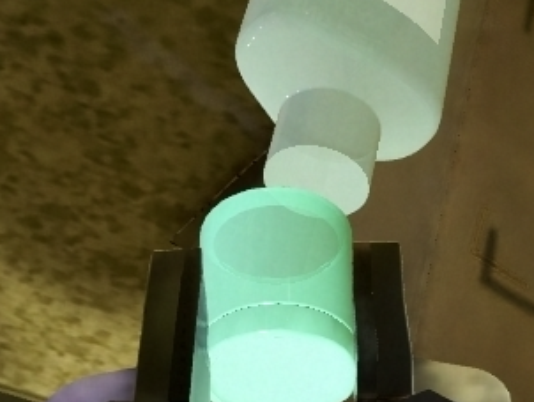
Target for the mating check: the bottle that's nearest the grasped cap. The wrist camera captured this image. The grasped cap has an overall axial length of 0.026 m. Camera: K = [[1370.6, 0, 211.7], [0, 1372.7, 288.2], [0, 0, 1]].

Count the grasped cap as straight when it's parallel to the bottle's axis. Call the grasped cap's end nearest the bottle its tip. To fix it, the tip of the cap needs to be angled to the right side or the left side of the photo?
It needs to be angled to the right side.
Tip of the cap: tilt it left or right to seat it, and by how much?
Right by 11°
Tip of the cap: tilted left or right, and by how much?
Left by 11°
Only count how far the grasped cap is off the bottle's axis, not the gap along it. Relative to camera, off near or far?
Near
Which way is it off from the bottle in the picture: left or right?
Left
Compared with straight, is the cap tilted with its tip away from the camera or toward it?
It's tilted with its tip away from the camera.
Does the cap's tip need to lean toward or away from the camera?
It needs to lean toward the camera.
